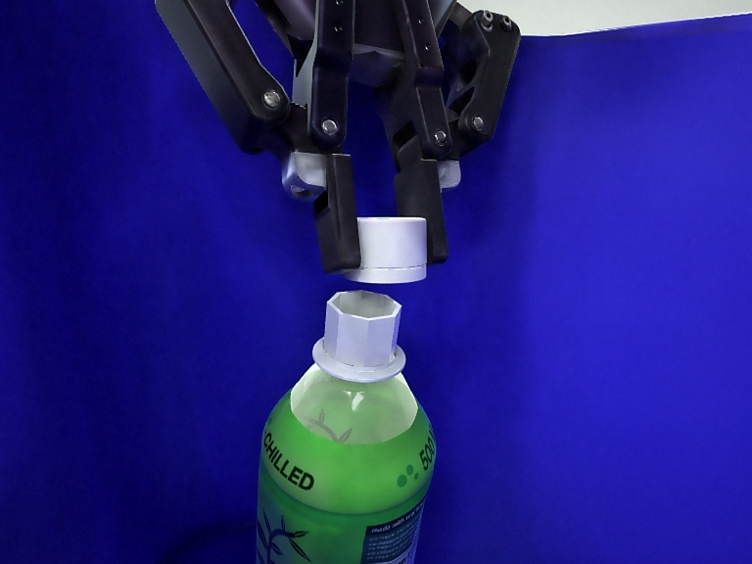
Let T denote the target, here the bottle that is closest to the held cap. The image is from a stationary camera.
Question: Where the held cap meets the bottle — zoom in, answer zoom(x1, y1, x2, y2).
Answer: zoom(290, 170, 460, 340)
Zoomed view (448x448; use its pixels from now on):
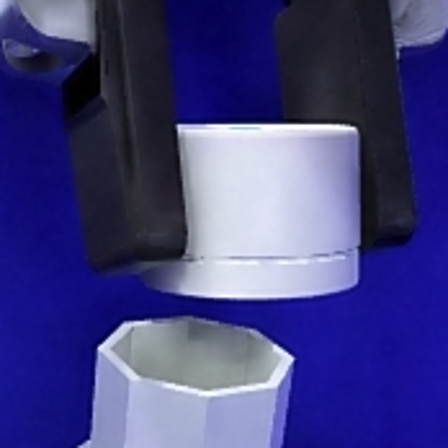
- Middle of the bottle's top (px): (197, 353)
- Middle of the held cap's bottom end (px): (249, 280)
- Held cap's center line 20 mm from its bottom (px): (249, 132)
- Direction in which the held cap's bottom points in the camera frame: [0.00, 0.99, 0.17]
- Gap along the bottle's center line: 5.3 mm
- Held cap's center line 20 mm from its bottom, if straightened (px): (266, 136)
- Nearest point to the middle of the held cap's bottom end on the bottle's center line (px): (201, 314)
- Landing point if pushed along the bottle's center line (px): (244, 316)

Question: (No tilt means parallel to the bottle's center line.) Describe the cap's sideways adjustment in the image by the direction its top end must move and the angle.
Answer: Right, 7°

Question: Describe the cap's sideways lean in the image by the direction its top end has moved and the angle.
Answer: Left, 7°

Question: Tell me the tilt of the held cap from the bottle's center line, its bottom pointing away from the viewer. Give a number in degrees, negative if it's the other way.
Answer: -10

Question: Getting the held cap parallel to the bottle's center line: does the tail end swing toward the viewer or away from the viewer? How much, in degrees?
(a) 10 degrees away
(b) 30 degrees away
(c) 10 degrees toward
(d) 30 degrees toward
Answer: c

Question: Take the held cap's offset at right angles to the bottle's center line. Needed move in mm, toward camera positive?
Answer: 14.6 mm

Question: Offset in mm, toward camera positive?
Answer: -14.6 mm

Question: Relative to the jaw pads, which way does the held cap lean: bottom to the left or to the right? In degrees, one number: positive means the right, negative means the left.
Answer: 0

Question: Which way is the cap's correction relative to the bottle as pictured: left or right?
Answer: Left

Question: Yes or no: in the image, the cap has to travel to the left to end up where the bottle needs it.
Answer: Yes
